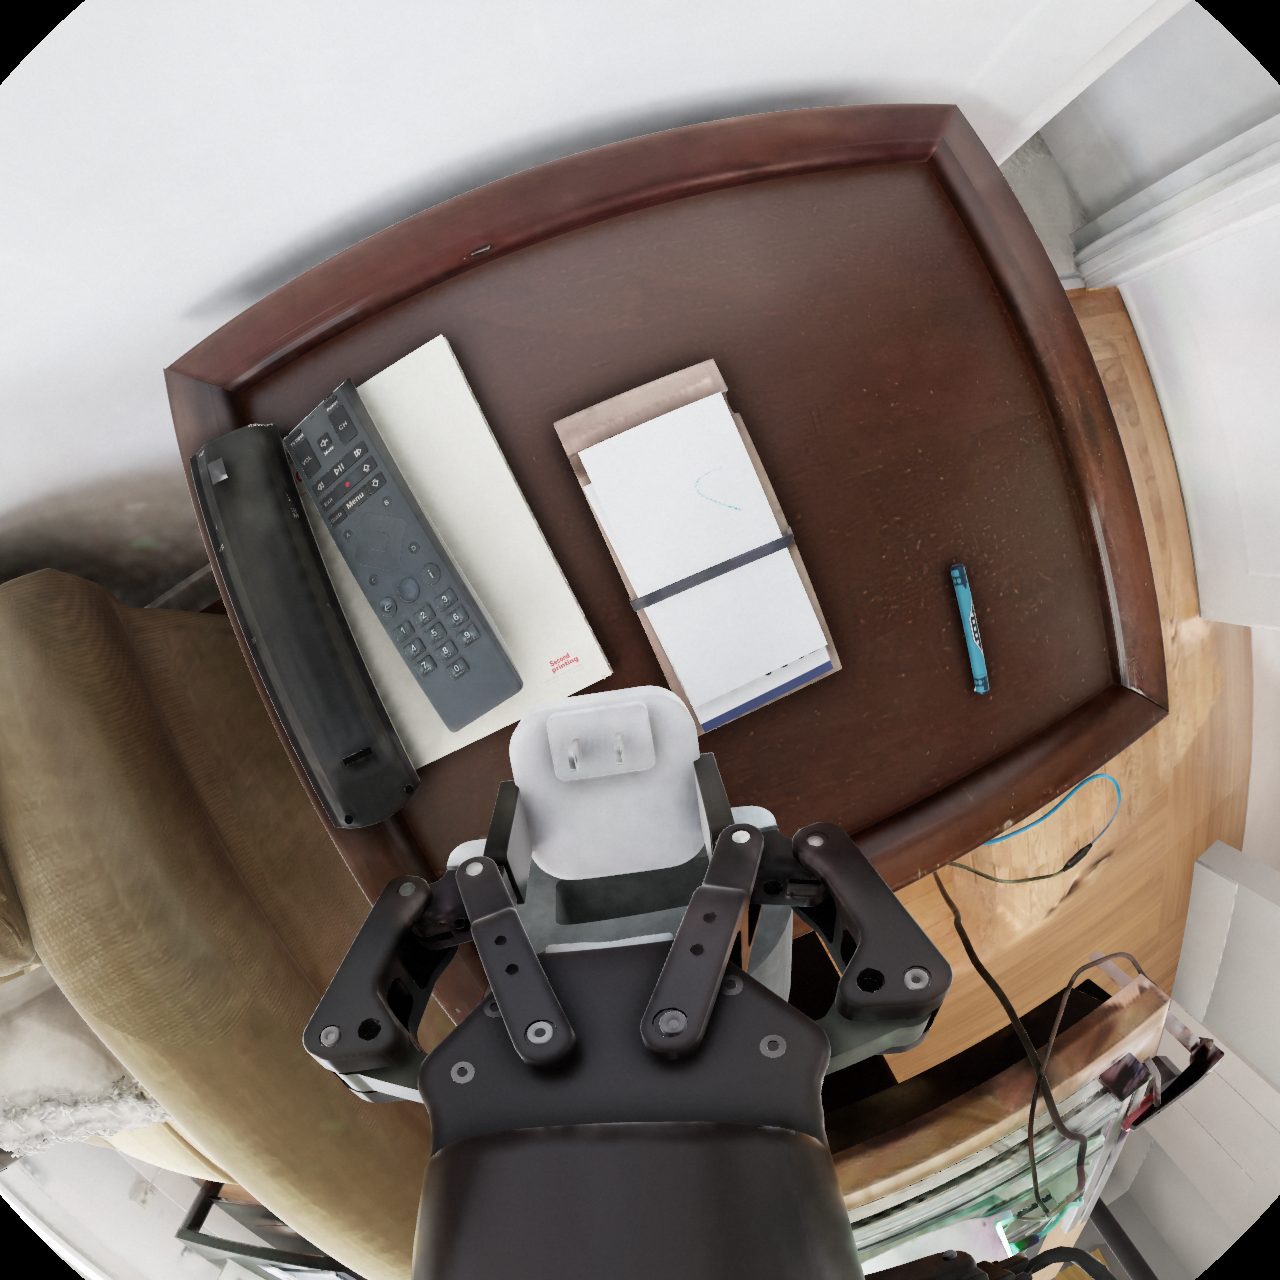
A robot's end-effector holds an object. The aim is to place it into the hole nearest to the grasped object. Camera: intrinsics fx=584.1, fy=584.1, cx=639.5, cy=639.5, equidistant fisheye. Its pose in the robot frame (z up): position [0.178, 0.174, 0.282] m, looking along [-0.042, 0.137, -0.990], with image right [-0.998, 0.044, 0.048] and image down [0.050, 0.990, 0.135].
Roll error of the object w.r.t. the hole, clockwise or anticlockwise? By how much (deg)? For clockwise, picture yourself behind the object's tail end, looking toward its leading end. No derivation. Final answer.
clockwise, 1.7°
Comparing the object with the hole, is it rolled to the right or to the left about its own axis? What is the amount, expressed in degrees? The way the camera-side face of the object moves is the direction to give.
left, 1.7°
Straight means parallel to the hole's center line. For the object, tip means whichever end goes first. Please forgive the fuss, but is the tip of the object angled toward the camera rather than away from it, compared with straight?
Yes
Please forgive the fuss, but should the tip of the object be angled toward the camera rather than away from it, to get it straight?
No
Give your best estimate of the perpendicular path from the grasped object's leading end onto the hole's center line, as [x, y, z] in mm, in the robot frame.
[-4.1, 0.1, 2.7]
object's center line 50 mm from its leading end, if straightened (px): [595, 742]
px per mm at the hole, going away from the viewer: 2.0
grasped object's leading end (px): [623, 861]
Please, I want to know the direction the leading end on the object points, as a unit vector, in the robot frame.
[-0.10, 1.00, 0.01]
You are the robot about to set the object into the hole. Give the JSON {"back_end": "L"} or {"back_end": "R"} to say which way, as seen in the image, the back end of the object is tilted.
{"back_end": "R"}
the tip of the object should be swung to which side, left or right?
right
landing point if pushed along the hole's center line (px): [629, 887]
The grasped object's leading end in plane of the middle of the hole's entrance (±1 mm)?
no
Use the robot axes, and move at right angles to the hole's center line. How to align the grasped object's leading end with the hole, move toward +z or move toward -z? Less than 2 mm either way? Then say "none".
+z
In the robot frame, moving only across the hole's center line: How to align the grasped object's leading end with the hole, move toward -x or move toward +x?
-x
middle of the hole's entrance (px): [640, 890]
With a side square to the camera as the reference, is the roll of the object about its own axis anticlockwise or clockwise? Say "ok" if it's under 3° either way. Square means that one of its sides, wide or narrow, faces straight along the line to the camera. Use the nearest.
clockwise
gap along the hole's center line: 13 mm
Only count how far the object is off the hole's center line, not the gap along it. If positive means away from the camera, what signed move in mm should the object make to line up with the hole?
-3 mm
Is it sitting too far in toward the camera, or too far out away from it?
Too far out away from it
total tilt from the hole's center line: 14.0°
